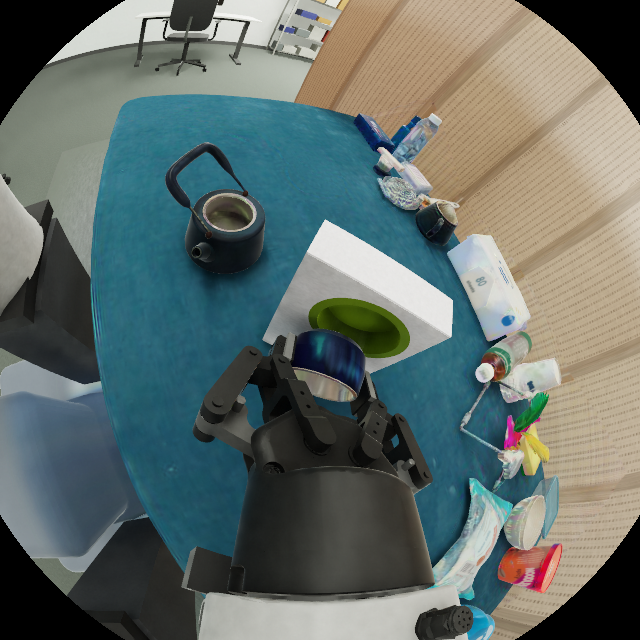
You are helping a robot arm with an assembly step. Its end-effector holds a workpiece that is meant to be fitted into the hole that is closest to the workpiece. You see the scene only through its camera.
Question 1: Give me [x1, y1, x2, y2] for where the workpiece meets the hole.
[240, 250, 460, 470]
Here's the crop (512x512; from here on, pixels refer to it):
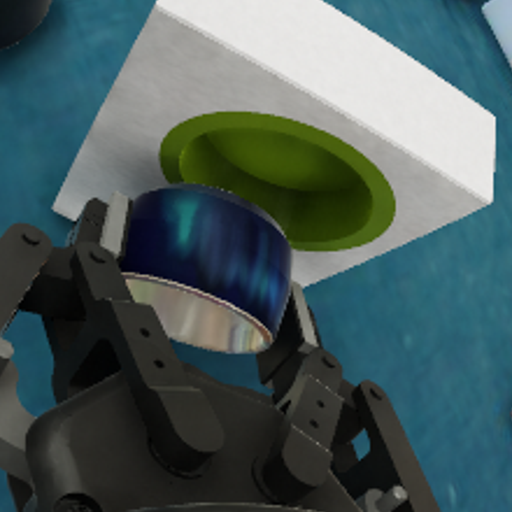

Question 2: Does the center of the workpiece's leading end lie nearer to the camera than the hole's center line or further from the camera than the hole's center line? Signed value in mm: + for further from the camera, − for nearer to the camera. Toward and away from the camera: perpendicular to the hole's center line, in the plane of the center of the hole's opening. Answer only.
20.3

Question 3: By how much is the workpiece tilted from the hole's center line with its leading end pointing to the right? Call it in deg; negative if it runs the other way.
0

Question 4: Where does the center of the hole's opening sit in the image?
(274, 191)

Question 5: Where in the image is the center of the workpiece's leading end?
(215, 221)

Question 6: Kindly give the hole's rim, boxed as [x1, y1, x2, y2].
[179, 127, 373, 242]

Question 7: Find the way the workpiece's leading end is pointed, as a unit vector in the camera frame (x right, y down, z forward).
[0.32, -0.81, 0.50]

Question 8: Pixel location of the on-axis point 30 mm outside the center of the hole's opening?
(248, 274)

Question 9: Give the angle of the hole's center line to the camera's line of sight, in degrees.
60

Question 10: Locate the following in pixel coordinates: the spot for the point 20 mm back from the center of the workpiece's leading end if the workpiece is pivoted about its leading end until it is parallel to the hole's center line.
(196, 272)

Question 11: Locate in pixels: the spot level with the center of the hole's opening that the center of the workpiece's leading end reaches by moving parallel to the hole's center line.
(221, 204)
